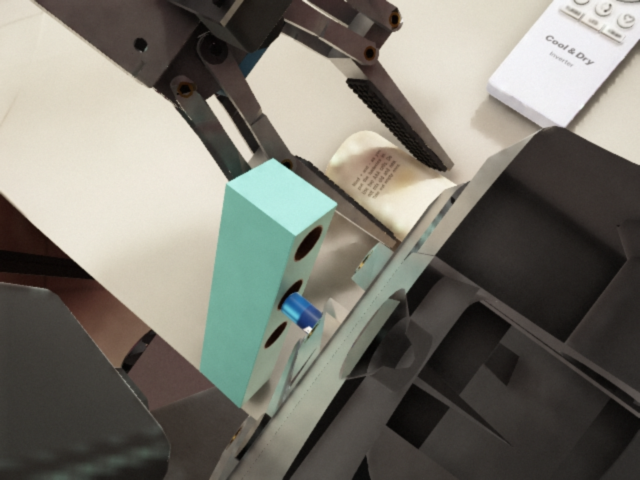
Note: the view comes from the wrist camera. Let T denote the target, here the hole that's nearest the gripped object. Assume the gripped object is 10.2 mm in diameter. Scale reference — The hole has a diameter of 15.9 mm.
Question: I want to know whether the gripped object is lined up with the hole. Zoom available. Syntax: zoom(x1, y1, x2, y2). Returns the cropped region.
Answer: zoom(230, 230, 330, 330)
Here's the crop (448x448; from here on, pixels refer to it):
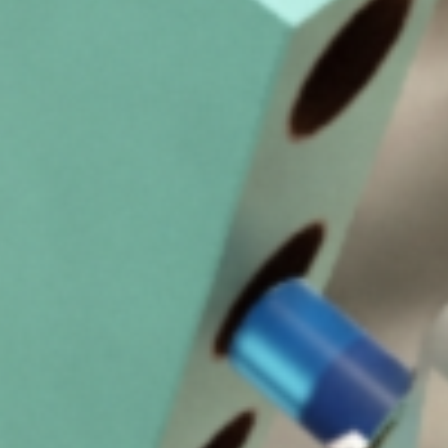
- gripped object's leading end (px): (262,319)
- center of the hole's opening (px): (270,290)
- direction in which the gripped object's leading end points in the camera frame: [-0.75, -0.56, 0.35]
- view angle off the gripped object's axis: 71°
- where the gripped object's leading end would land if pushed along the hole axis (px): (238,299)
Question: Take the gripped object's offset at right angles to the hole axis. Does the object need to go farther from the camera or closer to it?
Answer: Farther from the camera, by 7.1 mm.
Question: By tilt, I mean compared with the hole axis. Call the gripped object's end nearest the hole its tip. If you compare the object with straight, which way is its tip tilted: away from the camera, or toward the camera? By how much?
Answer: Away from the camera, 5 degrees
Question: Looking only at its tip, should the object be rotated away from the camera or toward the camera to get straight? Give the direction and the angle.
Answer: Toward the camera, 5°
